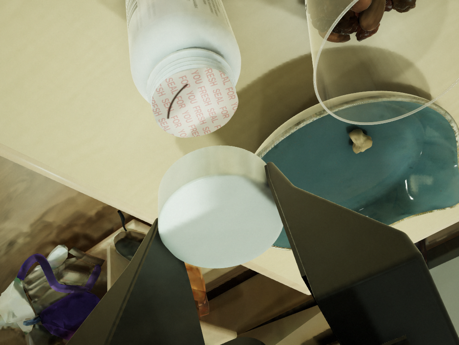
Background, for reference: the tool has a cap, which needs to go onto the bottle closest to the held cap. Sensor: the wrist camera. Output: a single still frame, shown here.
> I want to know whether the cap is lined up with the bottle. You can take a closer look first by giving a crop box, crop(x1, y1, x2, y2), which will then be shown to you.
crop(40, 10, 320, 290)
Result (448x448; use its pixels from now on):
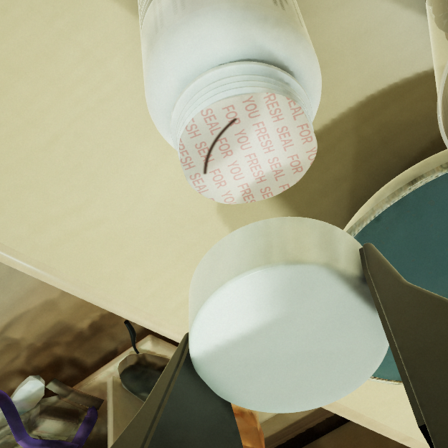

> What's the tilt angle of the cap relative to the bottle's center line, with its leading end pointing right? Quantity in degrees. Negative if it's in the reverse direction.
2

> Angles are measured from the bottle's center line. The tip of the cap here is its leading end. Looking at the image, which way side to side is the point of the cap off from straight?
Right

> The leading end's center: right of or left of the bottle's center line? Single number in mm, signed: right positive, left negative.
0

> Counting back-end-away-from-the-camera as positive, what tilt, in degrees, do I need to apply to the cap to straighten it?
14 degrees

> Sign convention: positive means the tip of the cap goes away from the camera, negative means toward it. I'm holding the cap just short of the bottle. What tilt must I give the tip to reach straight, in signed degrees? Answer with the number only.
-14

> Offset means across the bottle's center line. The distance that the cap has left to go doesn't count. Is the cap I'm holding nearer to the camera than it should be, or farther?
It's farther than it should be.

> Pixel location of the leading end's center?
(284, 295)

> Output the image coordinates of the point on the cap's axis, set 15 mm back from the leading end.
(291, 339)

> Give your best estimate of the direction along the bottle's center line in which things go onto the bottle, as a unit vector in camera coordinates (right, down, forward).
[-0.19, -0.75, 0.64]

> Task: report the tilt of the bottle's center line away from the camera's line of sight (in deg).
41°

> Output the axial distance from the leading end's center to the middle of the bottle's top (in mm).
40 mm

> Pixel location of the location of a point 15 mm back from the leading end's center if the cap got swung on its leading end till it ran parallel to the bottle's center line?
(296, 348)

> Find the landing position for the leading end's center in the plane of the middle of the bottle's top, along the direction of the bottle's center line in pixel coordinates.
(258, 180)

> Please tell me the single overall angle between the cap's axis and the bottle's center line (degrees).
14°
